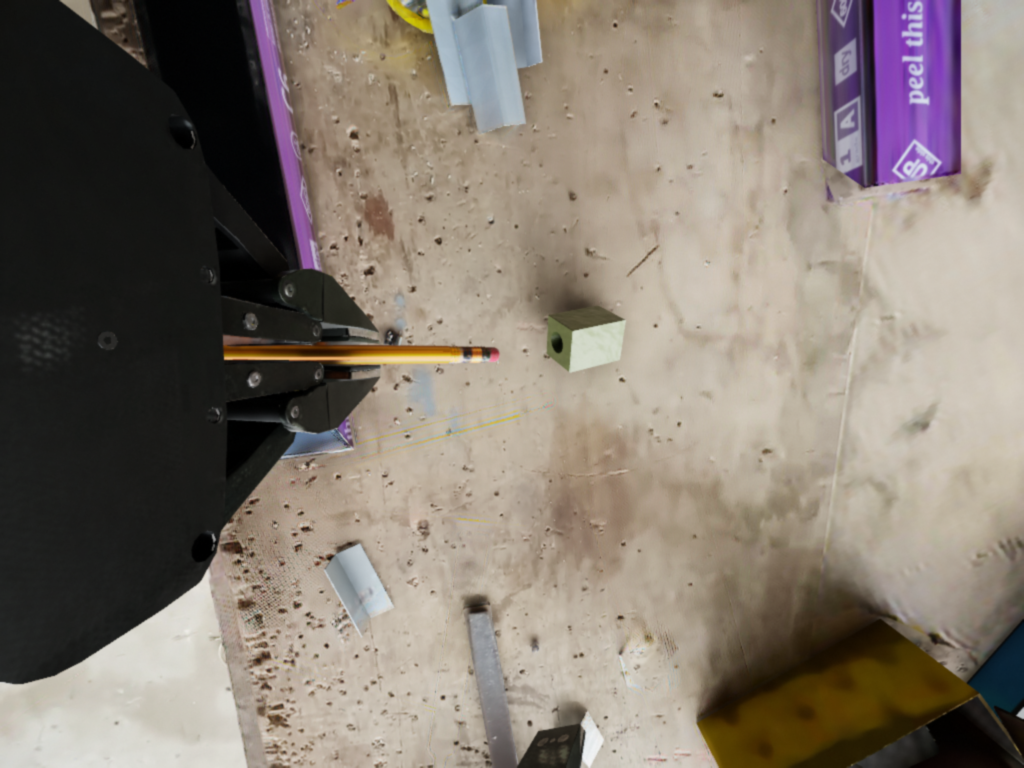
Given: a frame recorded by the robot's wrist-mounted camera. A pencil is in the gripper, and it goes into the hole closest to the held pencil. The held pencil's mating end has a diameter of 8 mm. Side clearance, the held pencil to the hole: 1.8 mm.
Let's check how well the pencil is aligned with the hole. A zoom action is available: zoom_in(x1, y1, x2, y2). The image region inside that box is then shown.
zoom_in(430, 240, 590, 400)
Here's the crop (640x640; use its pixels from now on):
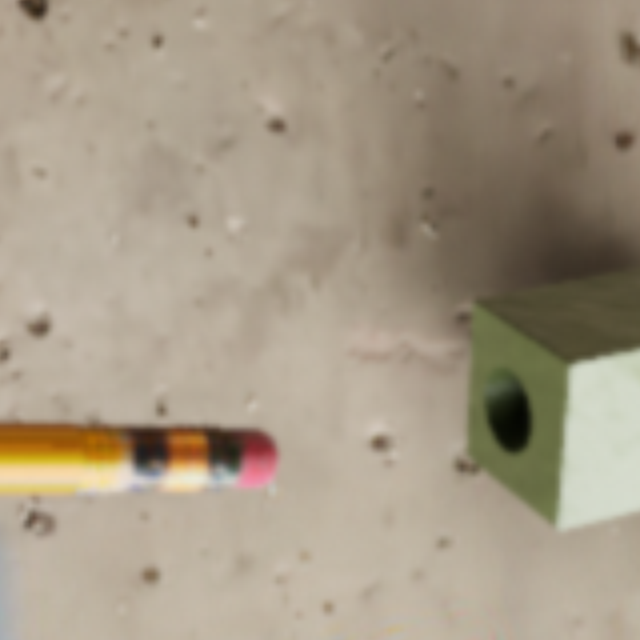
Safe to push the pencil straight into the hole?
No. Swing the pencil's rear end 11 degrees toward the bottom of the picture and 5 degrees further from the camera, pivoting on its leading end. Then push it straight in.
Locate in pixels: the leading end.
(274, 458)
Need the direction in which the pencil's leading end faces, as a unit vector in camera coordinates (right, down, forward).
[0.89, -0.03, 0.46]
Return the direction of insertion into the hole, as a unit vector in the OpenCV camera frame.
[0.90, -0.23, 0.38]
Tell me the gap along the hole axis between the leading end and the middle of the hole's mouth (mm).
33.5 mm
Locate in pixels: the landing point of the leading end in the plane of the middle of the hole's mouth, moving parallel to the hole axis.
(508, 407)
